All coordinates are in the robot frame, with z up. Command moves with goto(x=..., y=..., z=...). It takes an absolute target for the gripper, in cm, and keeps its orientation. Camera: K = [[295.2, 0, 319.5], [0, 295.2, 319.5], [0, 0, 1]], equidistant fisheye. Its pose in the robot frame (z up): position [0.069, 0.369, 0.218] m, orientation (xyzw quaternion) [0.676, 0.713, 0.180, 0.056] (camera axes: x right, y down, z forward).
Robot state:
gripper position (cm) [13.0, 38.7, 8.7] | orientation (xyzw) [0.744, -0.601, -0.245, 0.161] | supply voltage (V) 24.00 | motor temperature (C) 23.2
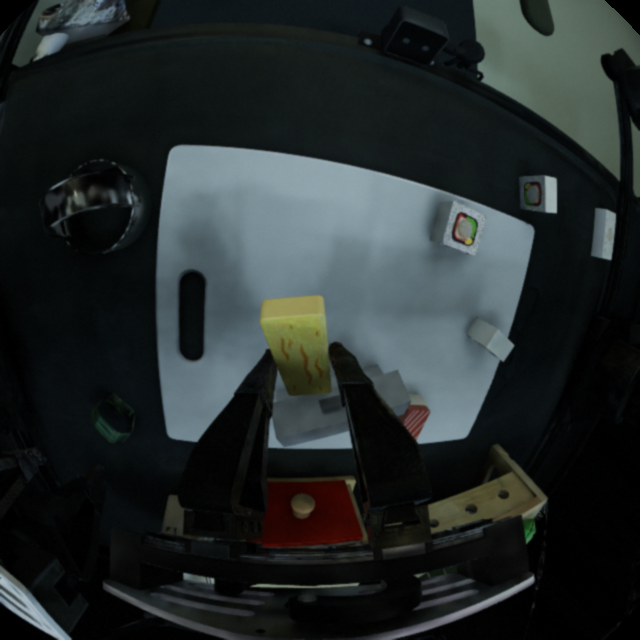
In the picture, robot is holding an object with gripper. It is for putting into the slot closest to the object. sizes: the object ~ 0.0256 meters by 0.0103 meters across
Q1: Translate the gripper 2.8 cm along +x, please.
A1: goto(x=15.8, y=38.7, z=8.7)
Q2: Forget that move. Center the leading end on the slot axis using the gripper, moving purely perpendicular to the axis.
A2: goto(x=12.7, y=40.3, z=8.9)
